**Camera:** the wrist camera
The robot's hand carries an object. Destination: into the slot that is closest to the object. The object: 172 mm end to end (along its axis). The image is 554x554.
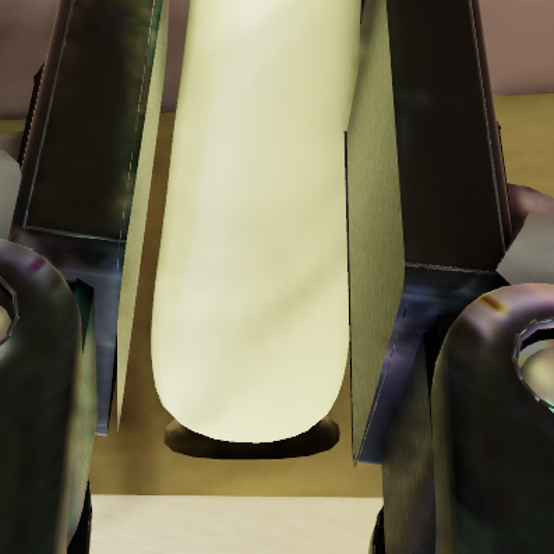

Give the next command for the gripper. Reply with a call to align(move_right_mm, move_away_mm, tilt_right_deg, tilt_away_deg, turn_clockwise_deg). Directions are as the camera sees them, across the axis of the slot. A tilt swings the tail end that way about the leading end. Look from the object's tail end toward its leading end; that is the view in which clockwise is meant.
align(1.1, 1.6, -10, -3, 0)
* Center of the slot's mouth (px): (250,434)
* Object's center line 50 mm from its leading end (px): (265,179)
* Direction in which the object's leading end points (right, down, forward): [0.00, 0.72, 0.70]
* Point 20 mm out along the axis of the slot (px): (233,366)
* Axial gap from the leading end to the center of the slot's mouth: 4.5 mm
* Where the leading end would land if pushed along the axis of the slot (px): (245,447)
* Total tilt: 10.7 deg
